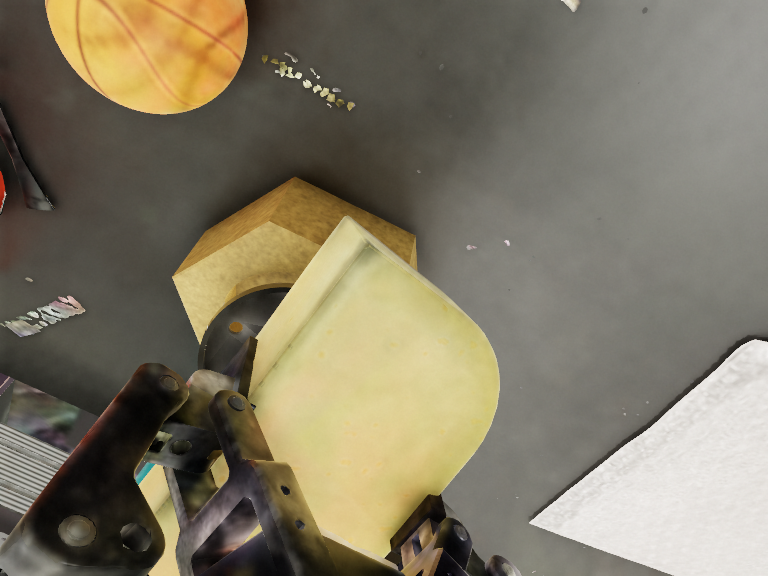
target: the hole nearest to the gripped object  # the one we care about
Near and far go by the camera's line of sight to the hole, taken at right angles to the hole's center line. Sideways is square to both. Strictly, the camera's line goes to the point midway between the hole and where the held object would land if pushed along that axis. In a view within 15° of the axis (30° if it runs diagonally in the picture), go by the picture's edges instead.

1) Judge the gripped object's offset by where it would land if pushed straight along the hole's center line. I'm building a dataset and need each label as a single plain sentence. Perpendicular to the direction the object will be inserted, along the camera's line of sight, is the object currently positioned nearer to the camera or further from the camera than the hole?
It is positioned nearer to the camera.
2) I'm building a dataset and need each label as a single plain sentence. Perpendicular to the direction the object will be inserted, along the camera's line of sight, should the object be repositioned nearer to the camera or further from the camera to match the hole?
It should be repositioned further from the camera.
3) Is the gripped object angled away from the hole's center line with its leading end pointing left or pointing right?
left
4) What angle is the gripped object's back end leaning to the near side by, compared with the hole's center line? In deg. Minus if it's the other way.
27
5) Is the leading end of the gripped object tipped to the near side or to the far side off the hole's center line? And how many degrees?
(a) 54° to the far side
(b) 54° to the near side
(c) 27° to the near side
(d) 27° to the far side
d
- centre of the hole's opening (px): (296, 333)
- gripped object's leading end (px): (283, 357)
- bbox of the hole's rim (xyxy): [221, 271, 371, 384]
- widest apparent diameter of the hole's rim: 155 px
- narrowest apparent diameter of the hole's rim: 105 px
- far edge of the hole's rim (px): (278, 377)
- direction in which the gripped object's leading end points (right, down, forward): [-0.17, -0.31, 0.93]
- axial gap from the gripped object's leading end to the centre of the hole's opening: 18.7 mm
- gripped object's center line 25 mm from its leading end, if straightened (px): (264, 403)
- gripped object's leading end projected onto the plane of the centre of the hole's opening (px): (295, 328)
